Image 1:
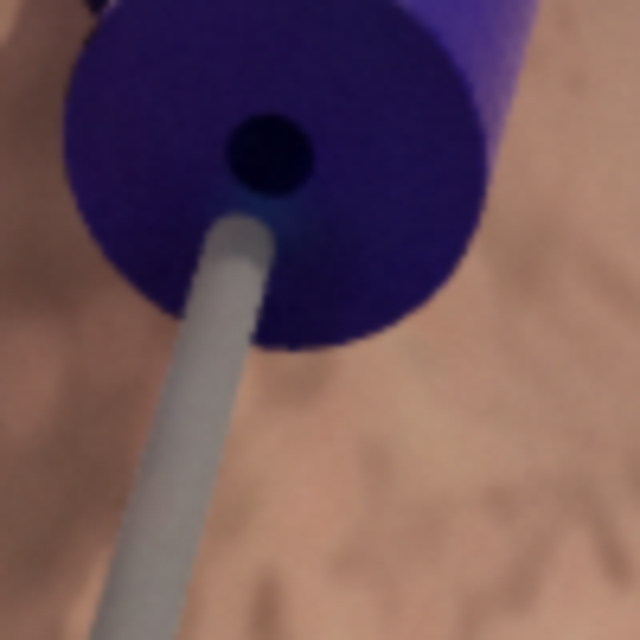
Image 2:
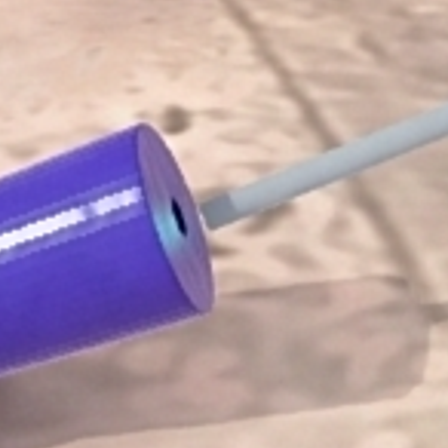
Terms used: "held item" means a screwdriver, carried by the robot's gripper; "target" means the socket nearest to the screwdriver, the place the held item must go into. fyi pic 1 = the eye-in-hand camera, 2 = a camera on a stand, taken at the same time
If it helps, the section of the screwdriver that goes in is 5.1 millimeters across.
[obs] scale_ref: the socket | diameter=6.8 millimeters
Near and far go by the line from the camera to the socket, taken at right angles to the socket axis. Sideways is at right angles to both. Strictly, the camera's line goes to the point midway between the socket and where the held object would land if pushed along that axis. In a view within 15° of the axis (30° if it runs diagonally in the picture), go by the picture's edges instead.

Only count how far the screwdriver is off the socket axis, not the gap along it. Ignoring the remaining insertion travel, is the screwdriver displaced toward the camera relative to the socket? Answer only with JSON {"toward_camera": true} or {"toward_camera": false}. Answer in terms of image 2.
{"toward_camera": false}

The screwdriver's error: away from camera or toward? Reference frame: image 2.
Away from the camera.

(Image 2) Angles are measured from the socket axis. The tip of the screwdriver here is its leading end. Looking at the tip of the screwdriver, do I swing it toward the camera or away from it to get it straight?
Away

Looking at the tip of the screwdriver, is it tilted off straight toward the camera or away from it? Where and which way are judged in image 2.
Toward

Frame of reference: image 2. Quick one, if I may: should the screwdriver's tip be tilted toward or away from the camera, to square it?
Away

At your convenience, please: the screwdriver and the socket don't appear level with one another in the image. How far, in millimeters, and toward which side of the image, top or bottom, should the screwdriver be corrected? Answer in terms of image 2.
Toward the top, 1.5 mm

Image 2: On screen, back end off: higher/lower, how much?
Higher, 3°
